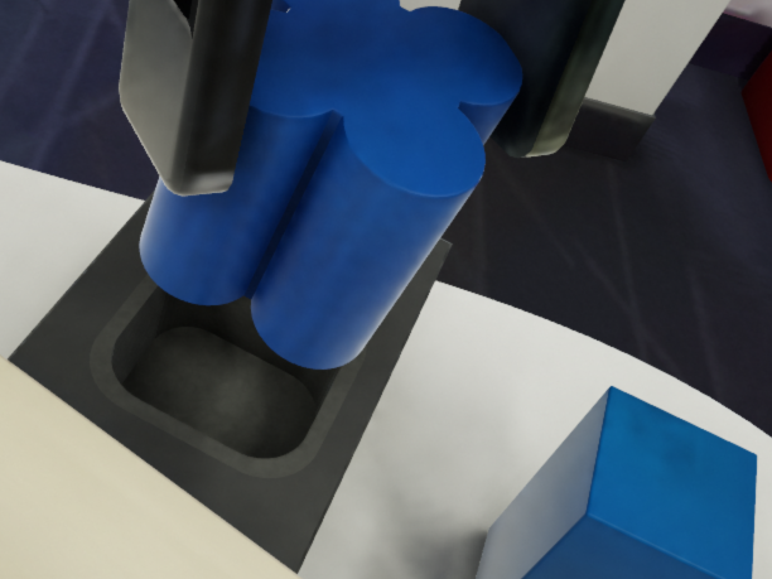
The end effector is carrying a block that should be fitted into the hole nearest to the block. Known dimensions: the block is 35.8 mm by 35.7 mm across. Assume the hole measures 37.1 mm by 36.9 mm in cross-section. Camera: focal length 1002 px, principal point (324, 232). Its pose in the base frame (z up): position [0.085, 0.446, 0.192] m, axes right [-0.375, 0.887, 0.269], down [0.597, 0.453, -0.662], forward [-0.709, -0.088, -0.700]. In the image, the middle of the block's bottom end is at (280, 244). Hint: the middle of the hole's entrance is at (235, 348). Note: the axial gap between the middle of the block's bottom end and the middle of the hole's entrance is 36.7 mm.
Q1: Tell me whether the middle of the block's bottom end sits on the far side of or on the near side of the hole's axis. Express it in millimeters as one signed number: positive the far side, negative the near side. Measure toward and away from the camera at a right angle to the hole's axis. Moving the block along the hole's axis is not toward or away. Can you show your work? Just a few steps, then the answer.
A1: Bottom at (280, 244), hole at (235, 348)
Gap along the axis ≈ 36.7 mm
Pushed straight in, it lands at (230, 381)
Its miss has a component of 32.8 px to the near side
Scale that way ≈ 4.58 px/mm
Offset = 32.8 / 4.58 = 7.2 mm
Answer: -7.2
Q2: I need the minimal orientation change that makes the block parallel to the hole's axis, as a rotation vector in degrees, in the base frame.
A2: [4, -3, 0]
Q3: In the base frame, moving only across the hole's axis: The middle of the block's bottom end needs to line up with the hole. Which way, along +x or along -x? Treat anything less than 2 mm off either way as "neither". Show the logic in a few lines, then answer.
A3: Move right ≈ -1.2 mm, along [-0.18, 0.98, 0.00]
Move to the far side ≈ 7.1 mm, along [-0.98, -0.18, 0.00]
x: -1.2 × -0.18 + 7.1 × -0.98 = -6.7 mm
Answer: -x
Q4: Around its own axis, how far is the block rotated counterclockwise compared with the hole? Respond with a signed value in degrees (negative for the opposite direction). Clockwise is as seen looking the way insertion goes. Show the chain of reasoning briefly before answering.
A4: Across its bottom, its midline runs from (176, 186) to (384, 303)
Matched to the hole, that would run from (177, 184) to (383, 304)
So it's rolled about 1° counterclockwise
Answer: 1
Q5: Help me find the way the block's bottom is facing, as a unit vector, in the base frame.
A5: [-0.05, -0.08, -1.00]
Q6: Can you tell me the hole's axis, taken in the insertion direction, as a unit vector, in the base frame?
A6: [0.00, 0.00, -1.00]
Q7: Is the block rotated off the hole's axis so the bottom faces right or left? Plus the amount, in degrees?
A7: left, 4 degrees
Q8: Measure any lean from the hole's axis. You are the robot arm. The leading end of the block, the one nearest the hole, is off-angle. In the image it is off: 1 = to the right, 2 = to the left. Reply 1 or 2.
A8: 2
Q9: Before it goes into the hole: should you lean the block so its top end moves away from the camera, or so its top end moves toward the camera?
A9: away
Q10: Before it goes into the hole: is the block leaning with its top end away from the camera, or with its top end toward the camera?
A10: toward
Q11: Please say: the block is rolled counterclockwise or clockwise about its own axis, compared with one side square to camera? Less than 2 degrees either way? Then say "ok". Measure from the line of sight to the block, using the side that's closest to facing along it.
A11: clockwise
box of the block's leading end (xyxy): [115, 118, 421, 393]
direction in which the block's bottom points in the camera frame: [-0.32, 0.59, 0.74]
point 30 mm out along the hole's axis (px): (274, 239)
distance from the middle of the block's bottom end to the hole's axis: 7.2 mm
